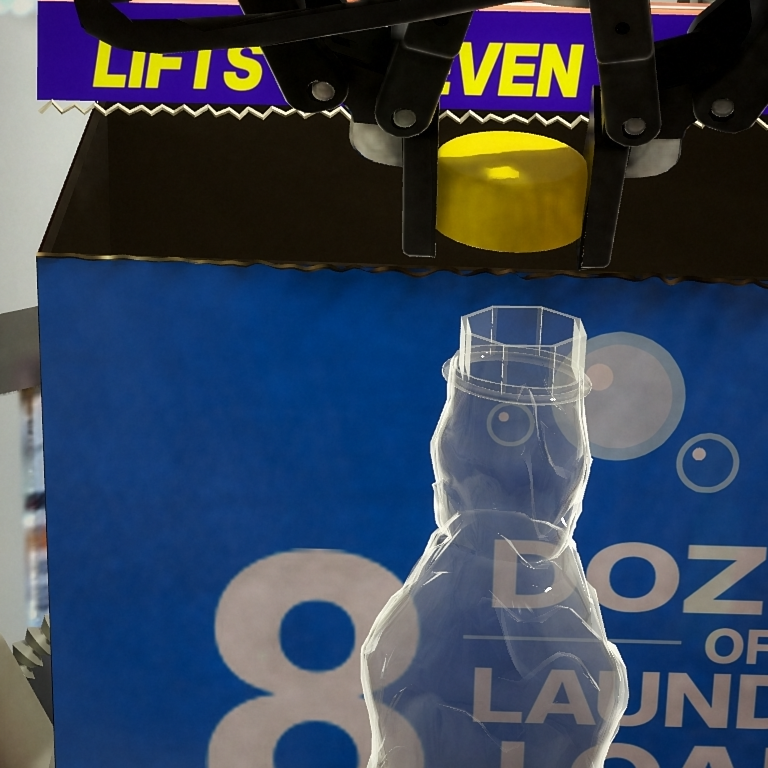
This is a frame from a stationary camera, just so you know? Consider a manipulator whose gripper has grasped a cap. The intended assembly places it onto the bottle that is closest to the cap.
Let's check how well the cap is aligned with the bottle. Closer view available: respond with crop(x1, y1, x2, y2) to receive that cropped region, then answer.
crop(280, 110, 700, 530)
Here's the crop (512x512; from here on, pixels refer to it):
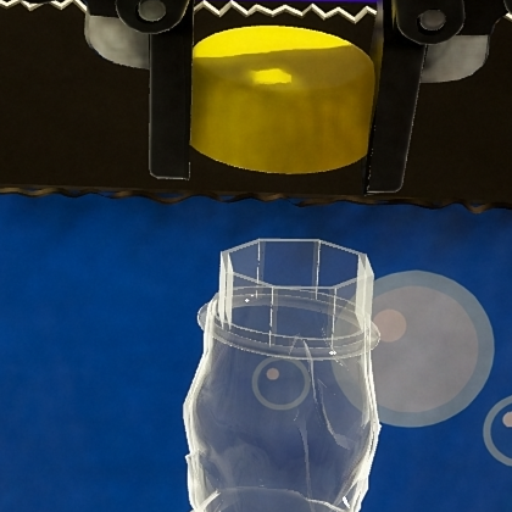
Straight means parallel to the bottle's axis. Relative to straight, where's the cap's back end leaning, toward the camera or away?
It's leaning toward the camera.
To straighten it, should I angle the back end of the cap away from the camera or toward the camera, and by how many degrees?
Away from the camera, 7 degrees
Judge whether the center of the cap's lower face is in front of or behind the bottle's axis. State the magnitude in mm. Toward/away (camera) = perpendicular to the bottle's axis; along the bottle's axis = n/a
in front, 12.2 mm
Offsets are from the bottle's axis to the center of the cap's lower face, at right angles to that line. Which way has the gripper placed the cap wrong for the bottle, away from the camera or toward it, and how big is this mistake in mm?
Toward the camera, 12.2 mm.
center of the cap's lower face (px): (277, 136)
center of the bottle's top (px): (296, 262)
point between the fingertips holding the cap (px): (274, 156)
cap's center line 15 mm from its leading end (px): (281, 61)
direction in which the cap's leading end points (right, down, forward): [-0.03, 0.88, 0.48]
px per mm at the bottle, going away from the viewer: 1.7
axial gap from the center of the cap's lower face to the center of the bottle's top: 29.0 mm
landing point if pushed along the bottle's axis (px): (268, 282)
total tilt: 7°
